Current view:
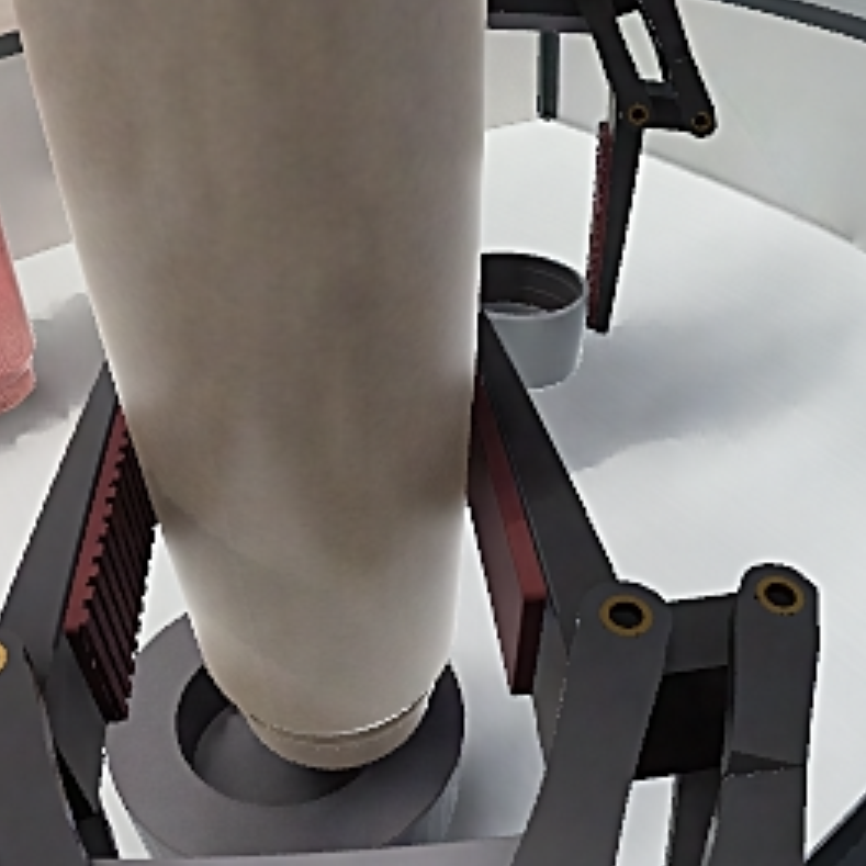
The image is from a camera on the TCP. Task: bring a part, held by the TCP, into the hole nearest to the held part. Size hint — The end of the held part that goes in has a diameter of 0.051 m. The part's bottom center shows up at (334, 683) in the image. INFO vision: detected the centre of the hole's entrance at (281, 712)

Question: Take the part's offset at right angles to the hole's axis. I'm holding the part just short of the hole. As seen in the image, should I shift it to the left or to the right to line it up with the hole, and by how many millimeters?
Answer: To the left, 14.0 mm
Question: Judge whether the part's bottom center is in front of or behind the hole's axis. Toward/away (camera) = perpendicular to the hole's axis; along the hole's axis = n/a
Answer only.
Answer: behind
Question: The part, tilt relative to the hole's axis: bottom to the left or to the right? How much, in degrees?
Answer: right, 1°
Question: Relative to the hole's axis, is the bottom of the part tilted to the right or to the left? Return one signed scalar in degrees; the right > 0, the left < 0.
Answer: 1
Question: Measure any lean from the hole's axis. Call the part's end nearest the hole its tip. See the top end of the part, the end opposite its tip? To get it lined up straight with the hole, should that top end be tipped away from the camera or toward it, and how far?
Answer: Away from the camera, 7 degrees.
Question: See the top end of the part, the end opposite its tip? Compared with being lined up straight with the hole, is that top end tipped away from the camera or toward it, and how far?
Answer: Toward the camera, 7 degrees.
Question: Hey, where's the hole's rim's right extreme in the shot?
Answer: (388, 698)
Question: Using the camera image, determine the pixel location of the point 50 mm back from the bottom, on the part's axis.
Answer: (319, 559)
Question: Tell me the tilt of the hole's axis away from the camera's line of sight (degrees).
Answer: 36°
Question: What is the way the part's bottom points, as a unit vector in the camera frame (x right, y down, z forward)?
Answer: [0.08, 0.68, 0.73]
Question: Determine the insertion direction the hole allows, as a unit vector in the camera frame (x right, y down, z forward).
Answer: [0.07, 0.76, 0.64]
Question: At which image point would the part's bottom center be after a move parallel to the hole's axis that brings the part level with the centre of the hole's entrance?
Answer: (335, 693)
